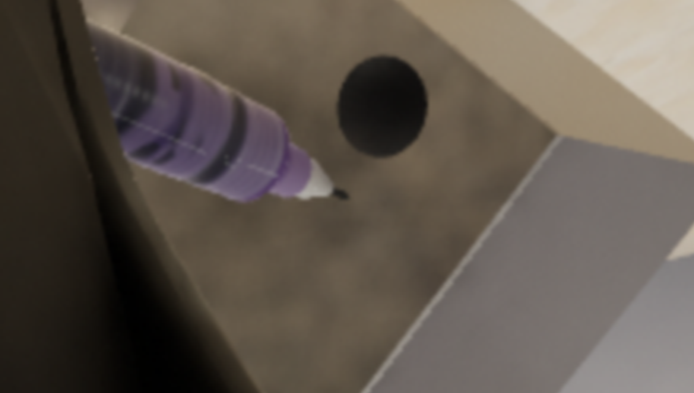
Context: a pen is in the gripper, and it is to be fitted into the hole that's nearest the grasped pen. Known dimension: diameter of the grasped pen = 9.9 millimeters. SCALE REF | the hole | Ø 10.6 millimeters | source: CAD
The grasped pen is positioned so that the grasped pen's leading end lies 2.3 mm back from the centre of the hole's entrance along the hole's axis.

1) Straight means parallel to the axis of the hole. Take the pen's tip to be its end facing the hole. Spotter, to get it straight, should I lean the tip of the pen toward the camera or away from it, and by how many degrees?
Away from the camera, 8°

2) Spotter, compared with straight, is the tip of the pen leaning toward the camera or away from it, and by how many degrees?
Toward the camera, 8°

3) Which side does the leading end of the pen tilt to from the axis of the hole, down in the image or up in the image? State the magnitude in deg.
down, 11°

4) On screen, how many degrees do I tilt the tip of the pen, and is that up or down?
11°, up

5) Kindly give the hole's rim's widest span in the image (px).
102 px

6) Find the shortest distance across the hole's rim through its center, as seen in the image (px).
89 px

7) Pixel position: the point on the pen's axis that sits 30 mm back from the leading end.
(144, 106)

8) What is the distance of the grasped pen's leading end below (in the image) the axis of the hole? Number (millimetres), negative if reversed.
9.7

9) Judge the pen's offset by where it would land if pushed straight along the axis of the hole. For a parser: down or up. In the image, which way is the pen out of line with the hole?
down

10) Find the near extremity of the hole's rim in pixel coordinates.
(427, 112)

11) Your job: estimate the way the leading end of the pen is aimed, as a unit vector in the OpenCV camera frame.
[0.72, 0.36, 0.60]

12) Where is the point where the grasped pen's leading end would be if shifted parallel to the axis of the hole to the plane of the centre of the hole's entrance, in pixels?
(360, 199)

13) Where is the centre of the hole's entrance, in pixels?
(381, 106)

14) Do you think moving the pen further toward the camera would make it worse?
No

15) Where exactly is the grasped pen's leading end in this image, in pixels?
(348, 197)

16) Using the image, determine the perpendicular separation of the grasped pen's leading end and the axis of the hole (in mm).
9.8 mm
